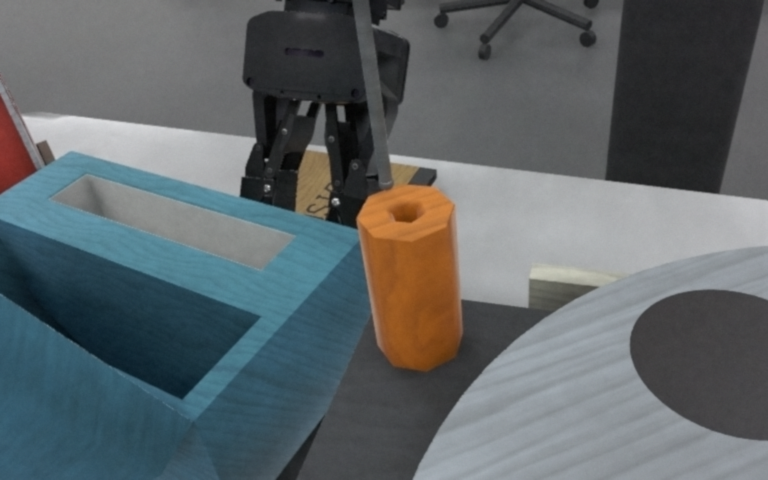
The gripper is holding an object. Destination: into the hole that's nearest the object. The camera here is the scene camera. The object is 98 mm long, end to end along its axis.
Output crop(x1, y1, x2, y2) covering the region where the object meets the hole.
crop(280, 60, 490, 270)
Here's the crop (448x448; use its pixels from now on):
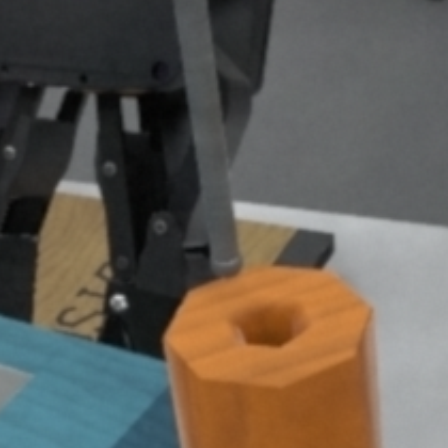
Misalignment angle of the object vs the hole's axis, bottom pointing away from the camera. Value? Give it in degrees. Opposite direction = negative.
0.4
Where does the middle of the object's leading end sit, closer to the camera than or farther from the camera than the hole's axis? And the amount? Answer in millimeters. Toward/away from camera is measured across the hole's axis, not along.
closer, 1 mm
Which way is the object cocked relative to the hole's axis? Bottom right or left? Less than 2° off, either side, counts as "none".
none
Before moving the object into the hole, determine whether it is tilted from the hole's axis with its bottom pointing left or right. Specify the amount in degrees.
right, 0.6°
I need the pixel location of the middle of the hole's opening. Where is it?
(268, 321)
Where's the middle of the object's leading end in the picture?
(229, 275)
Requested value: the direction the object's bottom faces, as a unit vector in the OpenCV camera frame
[0.12, 0.78, 0.62]
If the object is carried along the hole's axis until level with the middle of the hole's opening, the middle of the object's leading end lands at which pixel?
(236, 332)
